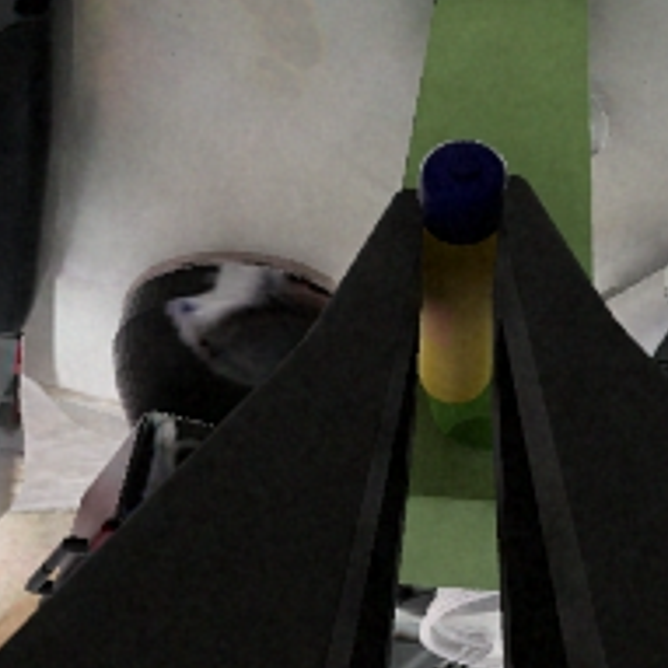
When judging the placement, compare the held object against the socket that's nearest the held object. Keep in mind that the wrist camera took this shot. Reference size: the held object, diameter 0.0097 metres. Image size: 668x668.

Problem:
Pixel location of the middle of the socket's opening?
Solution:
[485, 391]
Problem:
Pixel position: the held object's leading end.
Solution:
[455, 370]
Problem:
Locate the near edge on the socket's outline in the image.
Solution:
[484, 450]
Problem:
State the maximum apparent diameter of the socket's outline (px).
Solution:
114
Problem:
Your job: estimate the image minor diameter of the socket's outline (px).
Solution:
113
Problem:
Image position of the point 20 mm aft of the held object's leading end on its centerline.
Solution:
[459, 282]
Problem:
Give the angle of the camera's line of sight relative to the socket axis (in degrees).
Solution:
26
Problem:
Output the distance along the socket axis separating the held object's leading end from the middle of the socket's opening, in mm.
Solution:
4
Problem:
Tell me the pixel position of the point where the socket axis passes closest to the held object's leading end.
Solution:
[485, 376]
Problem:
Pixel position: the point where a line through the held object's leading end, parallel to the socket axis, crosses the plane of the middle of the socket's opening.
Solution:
[455, 384]
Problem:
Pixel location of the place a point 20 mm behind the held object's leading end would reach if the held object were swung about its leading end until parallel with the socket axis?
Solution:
[455, 288]
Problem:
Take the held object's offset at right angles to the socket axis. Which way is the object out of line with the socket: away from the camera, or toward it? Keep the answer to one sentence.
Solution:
It is out of line away from the camera.
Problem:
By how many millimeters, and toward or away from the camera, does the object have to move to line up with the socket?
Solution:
1 mm toward the camera.
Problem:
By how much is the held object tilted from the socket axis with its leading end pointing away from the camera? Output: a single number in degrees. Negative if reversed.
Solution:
-3
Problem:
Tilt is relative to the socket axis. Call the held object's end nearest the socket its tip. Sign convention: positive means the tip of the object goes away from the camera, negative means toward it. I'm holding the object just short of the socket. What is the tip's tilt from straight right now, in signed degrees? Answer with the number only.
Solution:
-3
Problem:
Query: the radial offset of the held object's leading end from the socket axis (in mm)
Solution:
4
